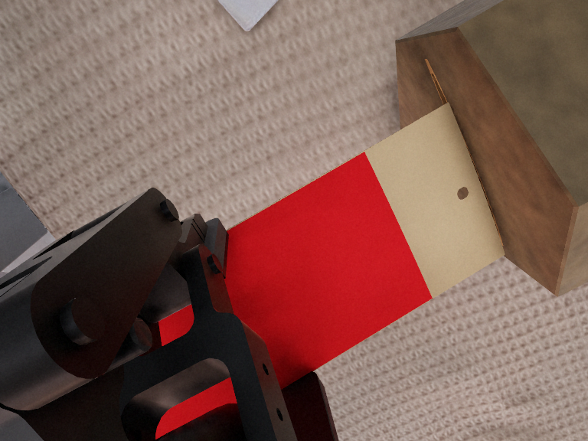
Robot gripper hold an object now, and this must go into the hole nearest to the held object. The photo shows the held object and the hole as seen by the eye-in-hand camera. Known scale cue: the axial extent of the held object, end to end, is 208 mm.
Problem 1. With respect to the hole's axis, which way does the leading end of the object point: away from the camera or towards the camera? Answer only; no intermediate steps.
Away
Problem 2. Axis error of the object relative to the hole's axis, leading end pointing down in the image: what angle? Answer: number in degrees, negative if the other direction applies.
-2
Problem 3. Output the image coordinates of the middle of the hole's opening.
x=469, y=160
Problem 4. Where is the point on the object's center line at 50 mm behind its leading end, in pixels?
x=370, y=248
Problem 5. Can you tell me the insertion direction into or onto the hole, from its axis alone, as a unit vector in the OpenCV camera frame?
[0.87, -0.48, -0.10]
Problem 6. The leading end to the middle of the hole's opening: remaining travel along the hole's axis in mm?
1.1 mm
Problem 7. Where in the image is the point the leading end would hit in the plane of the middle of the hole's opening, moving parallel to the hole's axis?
x=482, y=182
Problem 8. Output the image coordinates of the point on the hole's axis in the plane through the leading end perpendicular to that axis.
x=467, y=162
